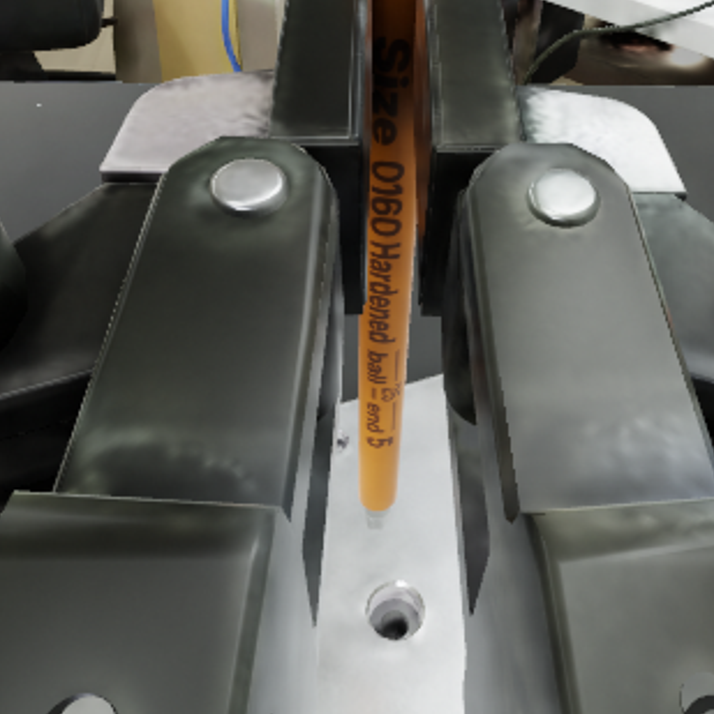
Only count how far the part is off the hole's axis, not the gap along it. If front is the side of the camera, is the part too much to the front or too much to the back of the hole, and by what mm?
Too much to the back, 4.7 mm.
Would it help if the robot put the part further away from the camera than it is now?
No
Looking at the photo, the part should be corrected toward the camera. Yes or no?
Yes
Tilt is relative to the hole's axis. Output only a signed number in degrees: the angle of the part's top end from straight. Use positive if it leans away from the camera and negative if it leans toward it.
-5
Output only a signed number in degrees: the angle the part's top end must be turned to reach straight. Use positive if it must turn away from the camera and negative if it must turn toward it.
5
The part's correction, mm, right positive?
5.0 mm
